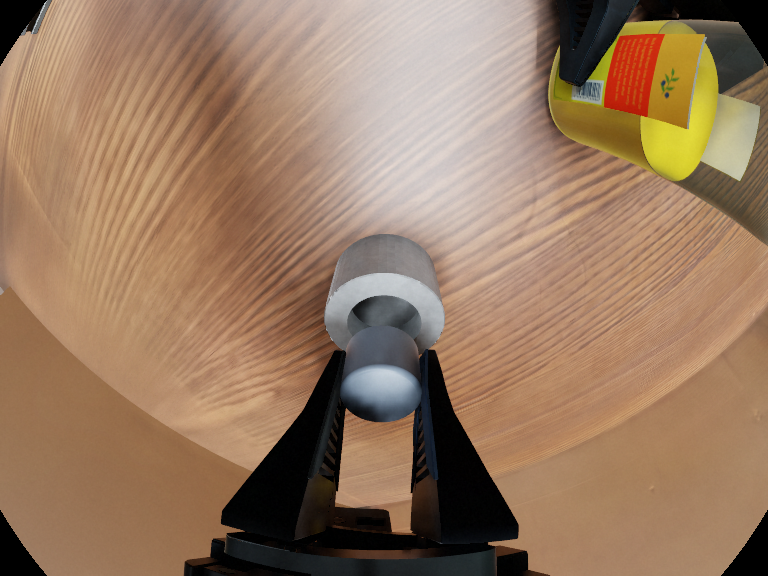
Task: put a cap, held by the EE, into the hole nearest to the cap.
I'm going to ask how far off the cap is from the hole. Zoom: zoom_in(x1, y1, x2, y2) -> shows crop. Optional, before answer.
zoom_in(250, 230, 460, 440)
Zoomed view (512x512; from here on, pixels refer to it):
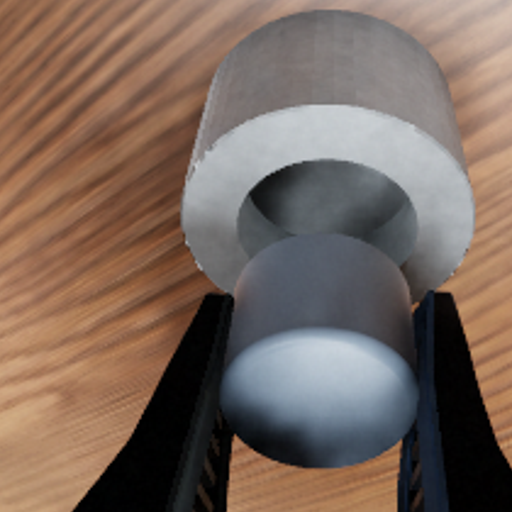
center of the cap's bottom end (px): x=321, y=306
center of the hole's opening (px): x=327, y=231
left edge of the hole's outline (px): x=237, y=228
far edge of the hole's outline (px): x=325, y=292
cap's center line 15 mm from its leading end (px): x=320, y=362
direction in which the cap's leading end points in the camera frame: [0.01, -0.43, 0.90]
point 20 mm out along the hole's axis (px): x=325, y=305
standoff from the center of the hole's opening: 2.06 cm
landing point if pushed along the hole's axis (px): x=323, y=229
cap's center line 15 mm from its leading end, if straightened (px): x=320, y=373
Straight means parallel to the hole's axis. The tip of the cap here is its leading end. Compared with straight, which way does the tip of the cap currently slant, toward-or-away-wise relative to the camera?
Away from the camera
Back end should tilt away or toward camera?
away
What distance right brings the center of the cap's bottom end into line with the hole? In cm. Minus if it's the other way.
0.07
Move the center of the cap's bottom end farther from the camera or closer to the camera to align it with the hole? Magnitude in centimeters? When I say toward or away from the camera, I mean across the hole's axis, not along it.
0.03 cm farther
